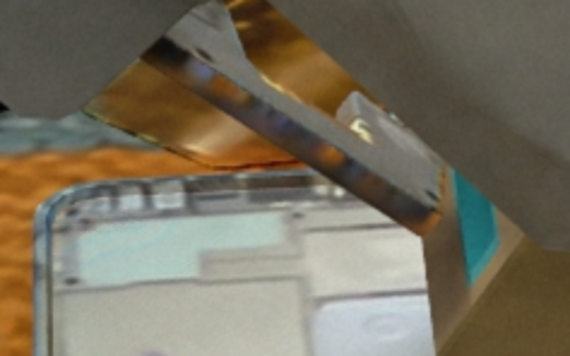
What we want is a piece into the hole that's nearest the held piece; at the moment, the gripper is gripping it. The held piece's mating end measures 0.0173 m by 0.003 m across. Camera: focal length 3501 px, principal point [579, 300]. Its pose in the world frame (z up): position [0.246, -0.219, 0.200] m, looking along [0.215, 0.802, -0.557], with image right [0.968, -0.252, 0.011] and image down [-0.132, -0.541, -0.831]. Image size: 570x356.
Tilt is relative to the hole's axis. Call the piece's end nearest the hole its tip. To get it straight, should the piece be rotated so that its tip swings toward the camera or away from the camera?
Away from the camera
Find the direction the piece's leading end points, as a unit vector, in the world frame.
[0.77, -0.21, -0.61]
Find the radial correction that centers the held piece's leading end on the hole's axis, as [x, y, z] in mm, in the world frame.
[0.5, 3.0, 0.1]
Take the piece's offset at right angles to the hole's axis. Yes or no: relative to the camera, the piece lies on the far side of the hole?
No
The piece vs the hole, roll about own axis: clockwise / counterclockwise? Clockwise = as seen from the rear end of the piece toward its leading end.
counterclockwise
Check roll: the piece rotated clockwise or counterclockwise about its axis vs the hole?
counterclockwise
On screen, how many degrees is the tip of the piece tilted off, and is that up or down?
7°, down
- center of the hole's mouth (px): [473, 198]
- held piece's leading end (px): [443, 201]
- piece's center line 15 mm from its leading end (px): [304, 110]
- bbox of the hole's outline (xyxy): [452, 125, 495, 274]
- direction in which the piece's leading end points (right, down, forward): [0.79, 0.52, 0.33]
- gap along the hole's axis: 3.4 mm
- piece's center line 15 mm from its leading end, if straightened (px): [296, 129]
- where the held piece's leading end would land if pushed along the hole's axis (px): [475, 217]
